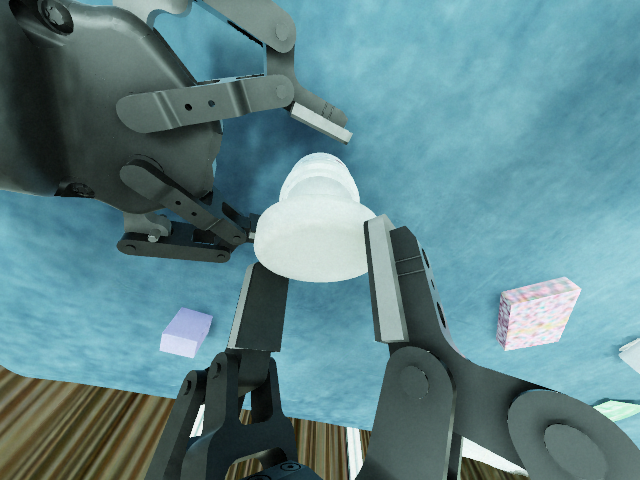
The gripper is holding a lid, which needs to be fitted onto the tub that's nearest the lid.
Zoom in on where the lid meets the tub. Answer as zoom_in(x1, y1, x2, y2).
zoom_in(220, 110, 410, 300)
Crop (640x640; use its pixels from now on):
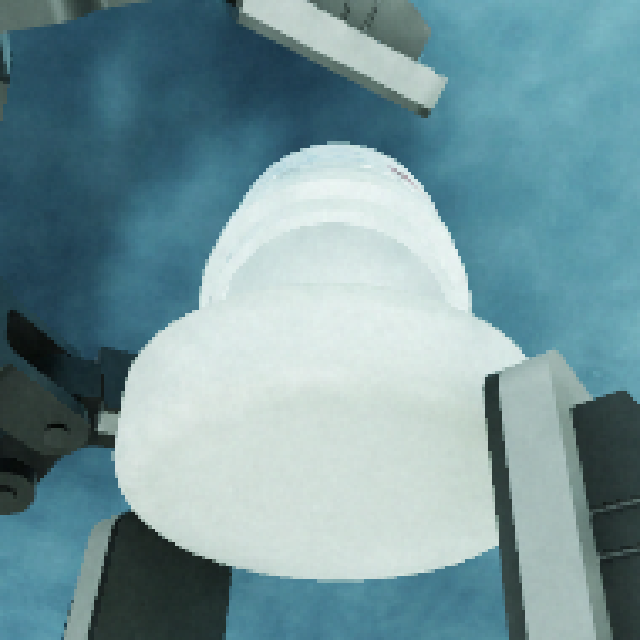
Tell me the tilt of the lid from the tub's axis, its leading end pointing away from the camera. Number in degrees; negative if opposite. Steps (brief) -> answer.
If it were straight, the lid would be seen about 32° from end-on
It's seen about 57° from end-on
Its tail end leans 57 - 32 = 25° farther from the camera, so its leading end points closer to the camera
Answer: -25
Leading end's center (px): (333, 427)
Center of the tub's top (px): (333, 341)
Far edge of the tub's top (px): (330, 448)
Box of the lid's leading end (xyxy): [125, 279, 543, 517]
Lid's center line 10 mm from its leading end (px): (332, 492)
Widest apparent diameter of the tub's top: 256 px
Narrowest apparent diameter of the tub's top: 233 px
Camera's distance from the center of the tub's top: 12.0 cm
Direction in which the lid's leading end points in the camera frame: [0.02, -0.84, 0.54]
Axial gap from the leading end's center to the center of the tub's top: 28.9 mm
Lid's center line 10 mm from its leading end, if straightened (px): (332, 470)
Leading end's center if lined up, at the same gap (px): (330, 429)
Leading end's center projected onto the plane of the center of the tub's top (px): (336, 339)
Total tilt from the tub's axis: 25°
